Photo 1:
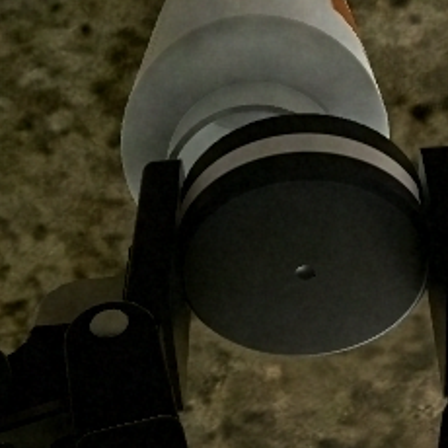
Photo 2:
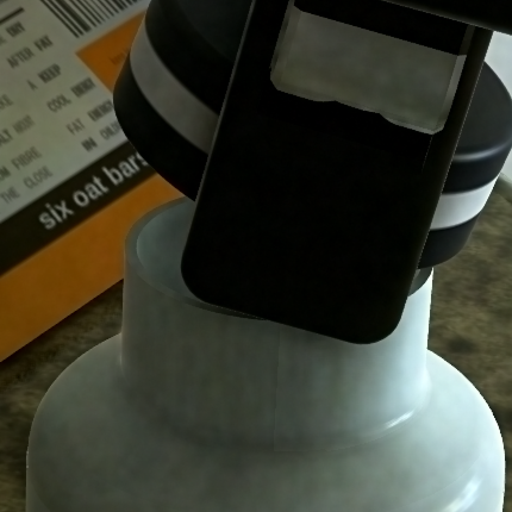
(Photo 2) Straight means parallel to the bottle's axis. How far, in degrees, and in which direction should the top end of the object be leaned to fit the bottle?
19° to the left
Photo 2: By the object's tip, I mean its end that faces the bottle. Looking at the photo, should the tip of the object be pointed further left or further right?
It should be pointed further right.
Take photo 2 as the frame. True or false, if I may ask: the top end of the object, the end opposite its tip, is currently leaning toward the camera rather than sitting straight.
True
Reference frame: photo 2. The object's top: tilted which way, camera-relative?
Toward the camera.
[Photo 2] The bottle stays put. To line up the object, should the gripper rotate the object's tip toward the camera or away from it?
Rotate the tip 2° toward the camera.
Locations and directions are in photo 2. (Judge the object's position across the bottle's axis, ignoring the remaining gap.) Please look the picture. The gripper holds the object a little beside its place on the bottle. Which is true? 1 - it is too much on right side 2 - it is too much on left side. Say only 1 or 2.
1
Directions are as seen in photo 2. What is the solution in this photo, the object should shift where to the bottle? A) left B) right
A
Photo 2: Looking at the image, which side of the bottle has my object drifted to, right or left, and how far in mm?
Right, 0.8 mm
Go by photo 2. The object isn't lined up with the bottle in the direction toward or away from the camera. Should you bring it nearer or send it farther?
Nearer
